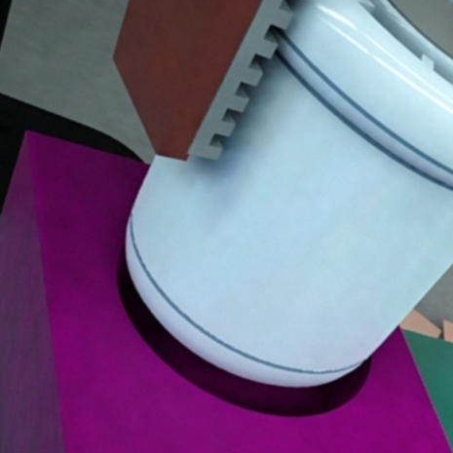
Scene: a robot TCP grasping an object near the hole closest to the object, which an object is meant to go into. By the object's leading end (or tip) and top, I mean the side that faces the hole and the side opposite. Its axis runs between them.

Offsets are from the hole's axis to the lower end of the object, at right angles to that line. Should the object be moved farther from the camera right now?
No
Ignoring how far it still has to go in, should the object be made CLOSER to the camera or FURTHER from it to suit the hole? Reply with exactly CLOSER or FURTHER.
CLOSER
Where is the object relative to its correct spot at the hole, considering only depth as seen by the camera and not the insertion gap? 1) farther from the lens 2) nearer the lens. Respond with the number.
1
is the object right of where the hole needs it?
no
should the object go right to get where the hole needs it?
yes
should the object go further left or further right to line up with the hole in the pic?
further right
